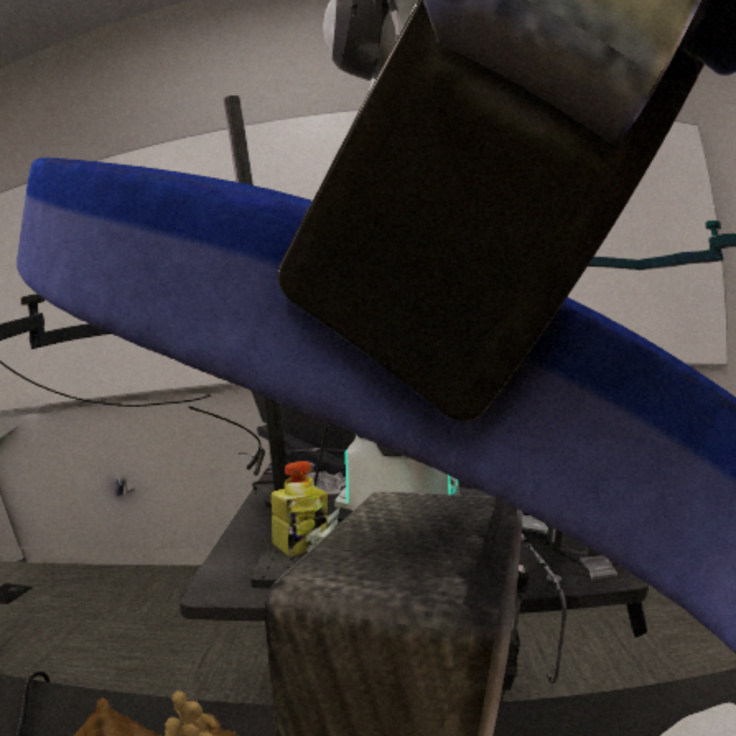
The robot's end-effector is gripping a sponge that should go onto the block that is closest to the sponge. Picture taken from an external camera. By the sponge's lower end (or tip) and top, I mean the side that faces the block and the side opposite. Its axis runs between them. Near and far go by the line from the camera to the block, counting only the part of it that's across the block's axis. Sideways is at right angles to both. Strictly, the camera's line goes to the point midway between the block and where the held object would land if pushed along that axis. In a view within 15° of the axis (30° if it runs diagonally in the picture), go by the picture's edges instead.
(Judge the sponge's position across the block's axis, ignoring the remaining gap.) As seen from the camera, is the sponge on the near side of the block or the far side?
far

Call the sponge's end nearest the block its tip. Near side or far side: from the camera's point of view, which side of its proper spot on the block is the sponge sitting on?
Far side

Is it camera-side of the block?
No.

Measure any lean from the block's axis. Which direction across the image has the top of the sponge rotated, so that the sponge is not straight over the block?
Right

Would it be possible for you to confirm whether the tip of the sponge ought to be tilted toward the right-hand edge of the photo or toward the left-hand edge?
It ought to be tilted toward the right-hand edge.

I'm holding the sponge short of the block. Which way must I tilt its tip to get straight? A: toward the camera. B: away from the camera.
A

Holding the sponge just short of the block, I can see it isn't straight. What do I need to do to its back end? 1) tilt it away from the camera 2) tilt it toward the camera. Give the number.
1

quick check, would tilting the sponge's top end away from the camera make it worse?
no
